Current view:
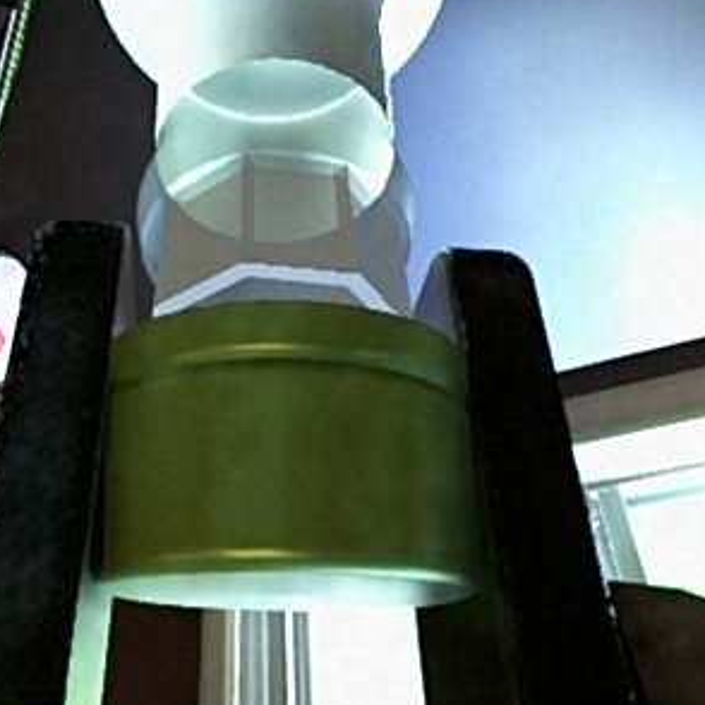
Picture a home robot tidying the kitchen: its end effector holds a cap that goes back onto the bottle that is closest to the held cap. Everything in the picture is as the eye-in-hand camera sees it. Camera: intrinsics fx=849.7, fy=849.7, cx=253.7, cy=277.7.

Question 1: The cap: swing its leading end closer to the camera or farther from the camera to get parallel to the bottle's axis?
farther
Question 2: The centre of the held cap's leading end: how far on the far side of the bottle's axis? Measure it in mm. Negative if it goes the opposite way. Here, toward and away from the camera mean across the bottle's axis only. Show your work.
Leading end at (282, 372), bottle at (277, 353)
Gap along the axis ≈ 3.9 mm
Pushed straight on, it lands at (281, 331)
Its miss has a component of 21.4 px closer to the camera
Scale that way ≈ 7.52 px/mm
Offset = 21.4 / 7.52 = 2.8 mm
Final answer: -2.8
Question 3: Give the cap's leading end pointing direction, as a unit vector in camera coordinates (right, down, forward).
[0.02, -0.90, 0.43]
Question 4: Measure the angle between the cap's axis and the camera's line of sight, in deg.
71°
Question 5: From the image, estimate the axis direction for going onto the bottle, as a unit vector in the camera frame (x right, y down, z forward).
[0.00, -0.75, 0.66]
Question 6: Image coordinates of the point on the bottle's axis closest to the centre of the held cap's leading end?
(278, 393)
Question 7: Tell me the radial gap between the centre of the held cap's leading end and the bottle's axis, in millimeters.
2.9 mm
